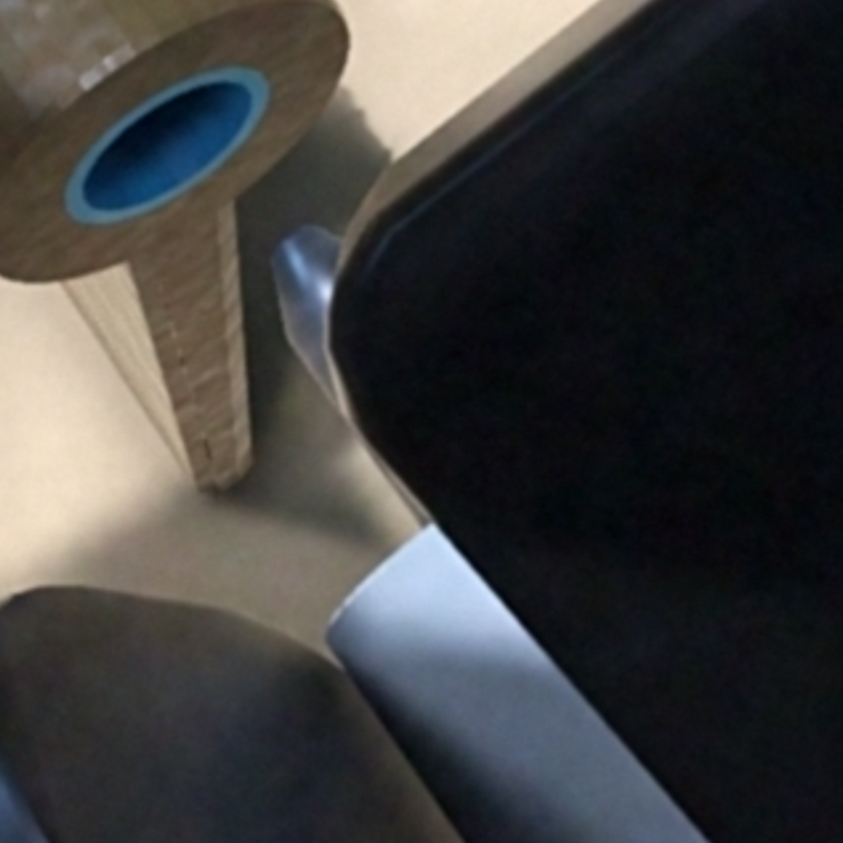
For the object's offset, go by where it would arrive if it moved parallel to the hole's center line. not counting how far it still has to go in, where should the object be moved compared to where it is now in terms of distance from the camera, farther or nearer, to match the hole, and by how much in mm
nearer, 3.7 mm
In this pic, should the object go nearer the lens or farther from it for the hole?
Nearer
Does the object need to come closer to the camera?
Yes.
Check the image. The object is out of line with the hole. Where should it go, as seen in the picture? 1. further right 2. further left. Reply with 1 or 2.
2
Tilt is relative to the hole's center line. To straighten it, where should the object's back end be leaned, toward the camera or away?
It should be leaned toward the camera.
